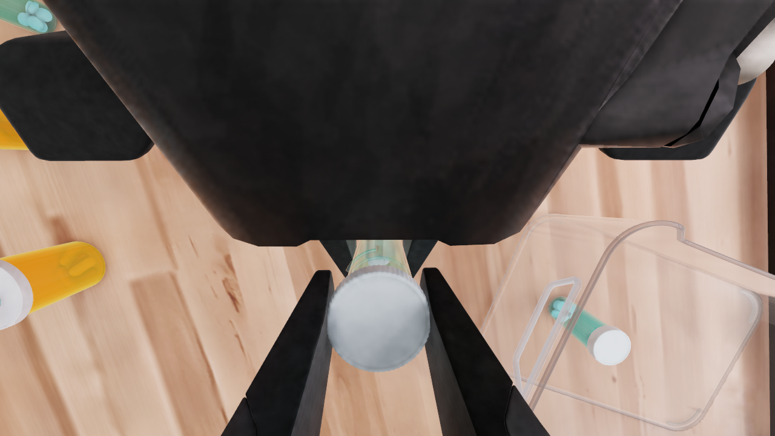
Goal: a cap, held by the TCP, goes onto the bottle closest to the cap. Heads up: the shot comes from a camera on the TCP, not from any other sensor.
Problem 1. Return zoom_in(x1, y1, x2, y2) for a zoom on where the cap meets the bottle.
zoom_in(280, 210, 490, 420)
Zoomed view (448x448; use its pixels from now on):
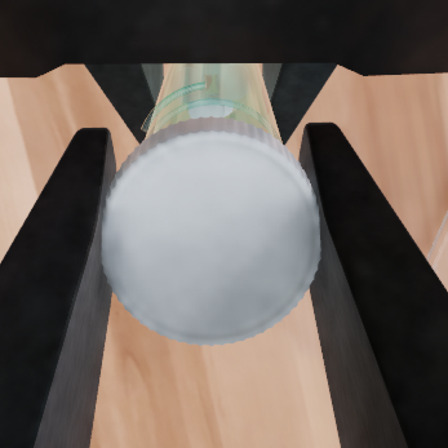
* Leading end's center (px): x=210, y=218
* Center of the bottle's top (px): x=213, y=171
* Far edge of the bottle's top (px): x=214, y=241
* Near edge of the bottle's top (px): x=212, y=98
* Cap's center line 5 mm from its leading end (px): x=211, y=235
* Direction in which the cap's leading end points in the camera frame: [-0.05, -0.11, 0.99]
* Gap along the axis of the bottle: 19.4 mm
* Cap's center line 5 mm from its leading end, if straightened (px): x=210, y=237
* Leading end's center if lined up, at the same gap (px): x=214, y=229
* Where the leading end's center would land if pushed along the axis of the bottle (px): x=210, y=161
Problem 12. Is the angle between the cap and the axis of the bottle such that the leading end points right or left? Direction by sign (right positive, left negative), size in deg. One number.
-1
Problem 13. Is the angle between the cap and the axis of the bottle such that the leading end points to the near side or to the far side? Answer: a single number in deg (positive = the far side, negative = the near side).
3
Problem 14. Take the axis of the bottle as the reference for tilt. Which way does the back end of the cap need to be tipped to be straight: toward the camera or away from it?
The back end needs to be tipped away from the camera.
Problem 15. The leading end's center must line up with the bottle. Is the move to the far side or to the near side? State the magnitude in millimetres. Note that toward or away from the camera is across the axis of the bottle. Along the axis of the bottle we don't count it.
1.5 mm to the far side
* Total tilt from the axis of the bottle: 3 degrees
